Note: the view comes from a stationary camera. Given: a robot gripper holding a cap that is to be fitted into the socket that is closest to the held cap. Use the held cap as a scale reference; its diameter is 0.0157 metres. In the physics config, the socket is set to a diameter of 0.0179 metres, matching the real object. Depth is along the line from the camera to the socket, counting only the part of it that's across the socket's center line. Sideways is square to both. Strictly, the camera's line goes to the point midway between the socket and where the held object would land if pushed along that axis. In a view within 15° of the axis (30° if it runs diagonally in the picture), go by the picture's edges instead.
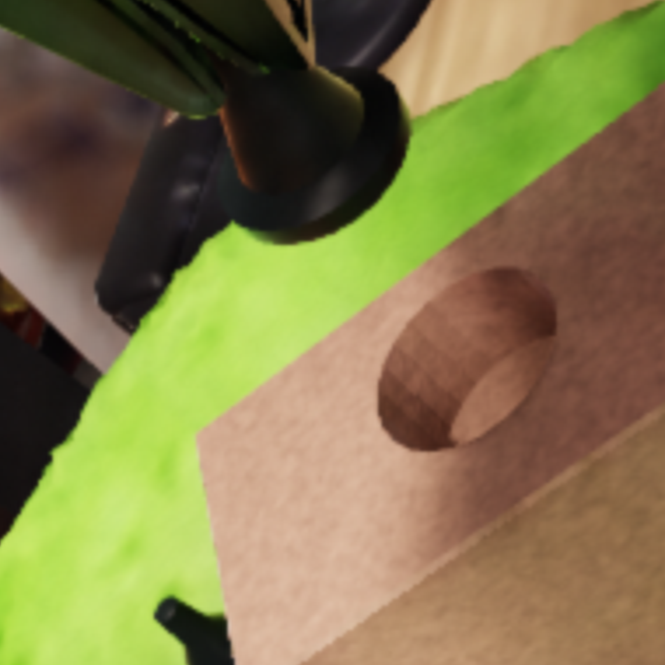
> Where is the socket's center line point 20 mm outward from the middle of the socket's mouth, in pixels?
(312, 213)

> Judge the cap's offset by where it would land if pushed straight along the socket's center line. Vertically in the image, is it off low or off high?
High

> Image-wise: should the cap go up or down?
Down

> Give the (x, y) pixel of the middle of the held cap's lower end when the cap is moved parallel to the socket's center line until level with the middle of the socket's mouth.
(479, 320)

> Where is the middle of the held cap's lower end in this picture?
(325, 169)

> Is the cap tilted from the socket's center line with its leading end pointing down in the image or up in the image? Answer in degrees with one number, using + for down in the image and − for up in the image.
6

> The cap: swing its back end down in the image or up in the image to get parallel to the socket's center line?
down

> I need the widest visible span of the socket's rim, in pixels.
219 px

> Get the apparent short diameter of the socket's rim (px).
136 px

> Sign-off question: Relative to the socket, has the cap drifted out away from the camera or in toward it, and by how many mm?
Out away from the camera, 1.9 mm

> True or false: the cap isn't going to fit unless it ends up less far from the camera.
True

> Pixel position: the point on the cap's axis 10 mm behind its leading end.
(256, 81)

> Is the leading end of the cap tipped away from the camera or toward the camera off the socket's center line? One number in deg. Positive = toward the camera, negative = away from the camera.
-7

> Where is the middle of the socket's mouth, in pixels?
(463, 357)

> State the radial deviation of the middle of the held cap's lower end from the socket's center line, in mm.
3.6 mm
